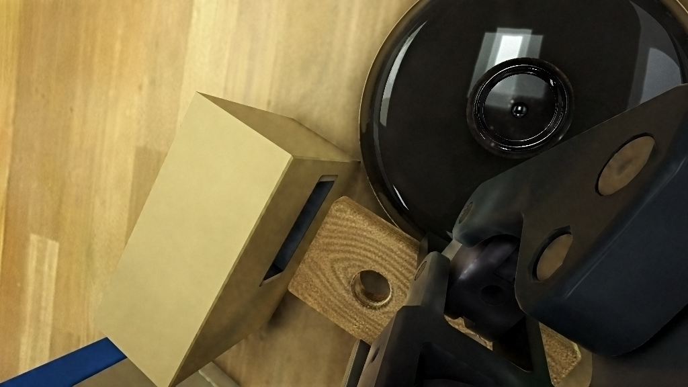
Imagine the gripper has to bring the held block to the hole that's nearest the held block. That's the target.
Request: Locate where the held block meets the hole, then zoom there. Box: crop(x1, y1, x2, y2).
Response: crop(190, 80, 470, 360)
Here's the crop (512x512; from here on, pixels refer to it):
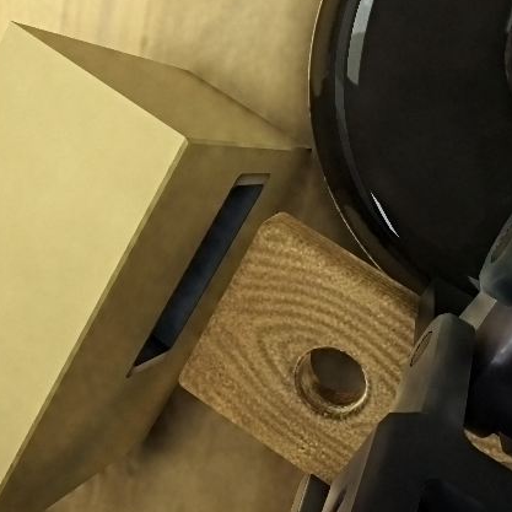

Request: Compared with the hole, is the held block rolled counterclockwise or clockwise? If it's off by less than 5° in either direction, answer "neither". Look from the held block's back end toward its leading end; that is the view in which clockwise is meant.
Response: Counterclockwise

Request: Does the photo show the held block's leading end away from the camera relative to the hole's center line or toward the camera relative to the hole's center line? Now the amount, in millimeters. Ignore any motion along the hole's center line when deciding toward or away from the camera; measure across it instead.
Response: Toward, 11.2 mm

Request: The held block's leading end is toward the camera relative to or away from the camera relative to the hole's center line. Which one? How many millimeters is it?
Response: Toward, 11.2 mm

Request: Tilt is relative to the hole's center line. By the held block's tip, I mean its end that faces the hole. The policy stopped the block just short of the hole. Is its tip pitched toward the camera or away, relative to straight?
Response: Its tip is pitched toward the camera.

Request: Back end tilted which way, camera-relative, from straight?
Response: Away from the camera.

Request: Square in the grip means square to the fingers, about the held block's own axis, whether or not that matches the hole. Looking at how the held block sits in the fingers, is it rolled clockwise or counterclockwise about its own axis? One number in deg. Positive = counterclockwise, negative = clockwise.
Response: 5

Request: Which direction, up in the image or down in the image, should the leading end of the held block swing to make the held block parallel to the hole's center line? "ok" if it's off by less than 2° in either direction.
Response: Up

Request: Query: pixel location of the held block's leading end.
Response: (226, 296)

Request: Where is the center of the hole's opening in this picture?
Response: (199, 274)

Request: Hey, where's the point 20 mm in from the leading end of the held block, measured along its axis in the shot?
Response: (311, 352)

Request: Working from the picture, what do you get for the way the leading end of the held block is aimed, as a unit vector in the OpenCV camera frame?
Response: [-0.84, -0.52, 0.17]

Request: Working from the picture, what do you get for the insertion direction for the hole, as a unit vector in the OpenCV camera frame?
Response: [-0.80, -0.54, 0.26]

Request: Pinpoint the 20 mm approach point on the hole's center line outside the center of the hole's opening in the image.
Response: (272, 328)

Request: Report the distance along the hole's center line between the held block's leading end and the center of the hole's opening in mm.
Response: 10.8 mm

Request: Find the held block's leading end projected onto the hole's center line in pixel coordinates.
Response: (238, 303)

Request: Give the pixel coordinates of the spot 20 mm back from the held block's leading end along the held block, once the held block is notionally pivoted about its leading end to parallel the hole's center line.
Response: (308, 356)

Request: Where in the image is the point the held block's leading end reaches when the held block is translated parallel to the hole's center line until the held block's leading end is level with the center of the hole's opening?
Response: (184, 266)

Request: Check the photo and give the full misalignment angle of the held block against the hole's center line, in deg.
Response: 6°
